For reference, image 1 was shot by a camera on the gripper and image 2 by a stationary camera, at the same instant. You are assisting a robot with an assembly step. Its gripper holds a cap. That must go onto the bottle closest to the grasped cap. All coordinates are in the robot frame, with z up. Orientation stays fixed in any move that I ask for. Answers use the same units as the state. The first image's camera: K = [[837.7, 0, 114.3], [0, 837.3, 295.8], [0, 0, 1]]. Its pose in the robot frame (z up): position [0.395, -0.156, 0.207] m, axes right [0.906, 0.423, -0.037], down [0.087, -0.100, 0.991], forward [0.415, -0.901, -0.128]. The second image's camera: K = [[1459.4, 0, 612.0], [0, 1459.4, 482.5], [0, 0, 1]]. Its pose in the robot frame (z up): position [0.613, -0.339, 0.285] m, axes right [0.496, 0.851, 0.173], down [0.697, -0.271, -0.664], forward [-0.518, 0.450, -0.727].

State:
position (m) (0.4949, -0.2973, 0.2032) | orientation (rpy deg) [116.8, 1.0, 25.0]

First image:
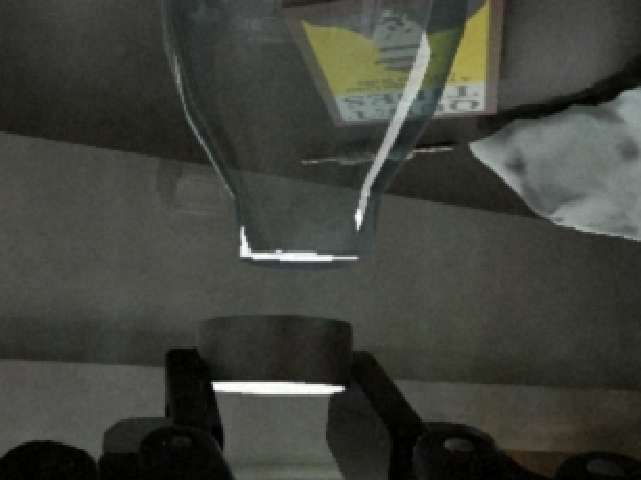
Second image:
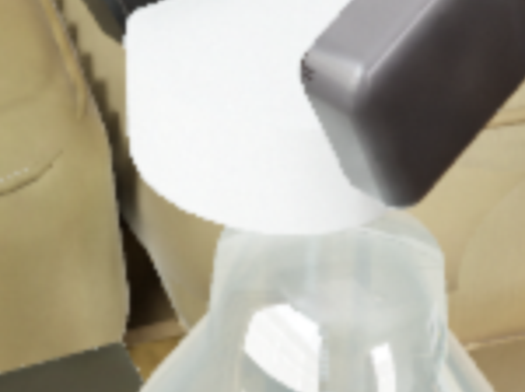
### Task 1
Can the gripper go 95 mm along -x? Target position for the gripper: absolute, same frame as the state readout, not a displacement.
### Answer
(0.3999, -0.2973, 0.2032)
